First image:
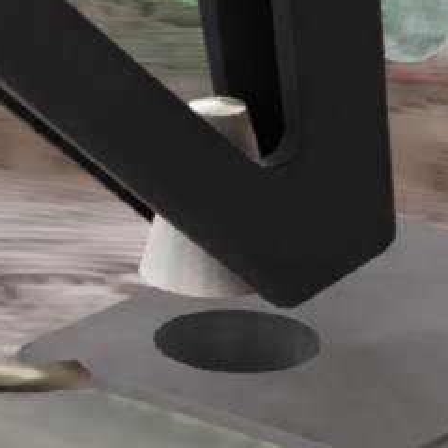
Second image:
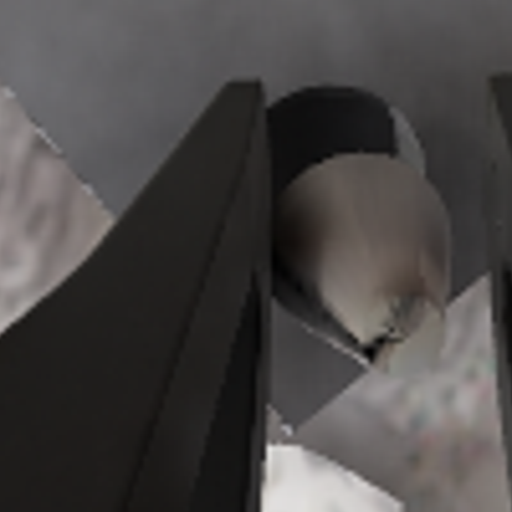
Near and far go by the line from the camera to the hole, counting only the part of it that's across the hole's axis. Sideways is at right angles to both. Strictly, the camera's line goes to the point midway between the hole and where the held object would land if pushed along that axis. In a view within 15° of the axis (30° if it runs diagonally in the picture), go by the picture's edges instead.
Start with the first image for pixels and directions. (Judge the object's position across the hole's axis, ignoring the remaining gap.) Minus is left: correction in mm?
3 mm
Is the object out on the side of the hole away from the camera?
No
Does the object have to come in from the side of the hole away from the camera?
No
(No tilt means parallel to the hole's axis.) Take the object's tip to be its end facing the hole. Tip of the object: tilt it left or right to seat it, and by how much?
Left by 2°
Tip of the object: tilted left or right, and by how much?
Right by 2°
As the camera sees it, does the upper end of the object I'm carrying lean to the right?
No
